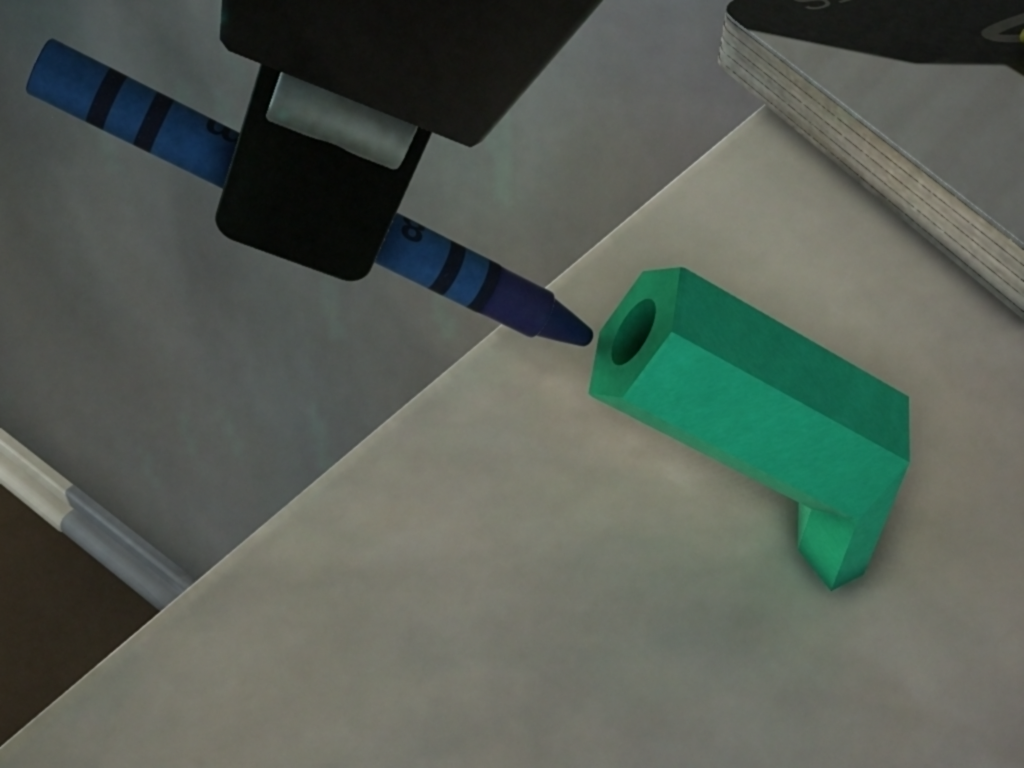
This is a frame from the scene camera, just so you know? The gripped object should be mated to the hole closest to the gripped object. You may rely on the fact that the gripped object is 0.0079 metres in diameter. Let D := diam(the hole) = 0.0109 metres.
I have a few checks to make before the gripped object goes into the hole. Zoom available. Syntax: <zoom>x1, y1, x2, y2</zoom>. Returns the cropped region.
<zoom>420, 170, 720, 470</zoom>
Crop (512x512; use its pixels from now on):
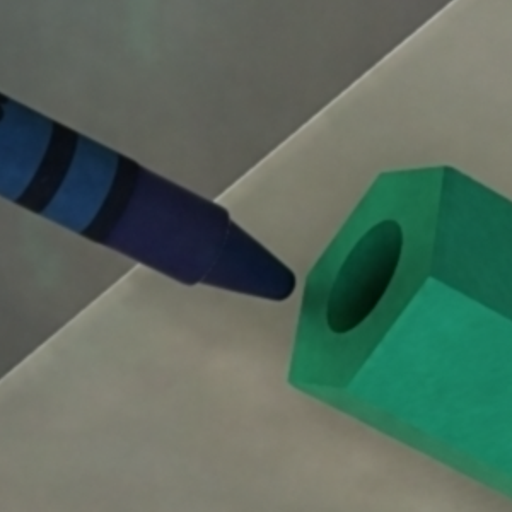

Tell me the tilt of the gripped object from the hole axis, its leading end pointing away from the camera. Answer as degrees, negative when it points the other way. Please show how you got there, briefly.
If it were straight, the gripped object would be seen about 68° from end-on
It's seen about 69° from end-on
Its rear end leans 69 - 68 = 1° away from the camera, so its leading end points towards the camera
=> -1

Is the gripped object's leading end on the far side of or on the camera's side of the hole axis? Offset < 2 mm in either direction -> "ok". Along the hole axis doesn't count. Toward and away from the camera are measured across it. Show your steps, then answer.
Leading end at (292, 289), hole at (363, 276)
Gap along the axis ≈ 1.8 mm
Pushed straight in, it lands at (308, 298)
Its miss has a component of 38.4 px away from the camera
Scale that way ≈ 4.38 px/mm
Offset = 38.4 / 4.38 = 8.8 mm
=> Far side

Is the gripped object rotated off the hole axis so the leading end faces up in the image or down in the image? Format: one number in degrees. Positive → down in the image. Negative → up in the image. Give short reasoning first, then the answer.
Leading end at (292, 289)
20 mm back along its center line: (99, 194)
If it were straight, that would be at (103, 189)
The difference has a component of 5.9 px down in the image
At about 11.51 px/mm, that's 5.9 / 11.51 = 0.5 mm
Its rear end leans asin(0.5 / 20) = 1° that way, so its leading end points up in the image
=> -1

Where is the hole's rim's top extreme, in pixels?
(394, 220)

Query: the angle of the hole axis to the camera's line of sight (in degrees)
67°

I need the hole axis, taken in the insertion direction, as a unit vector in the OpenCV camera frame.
[0.84, 0.42, 0.33]

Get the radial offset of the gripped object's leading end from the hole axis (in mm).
9.6 mm
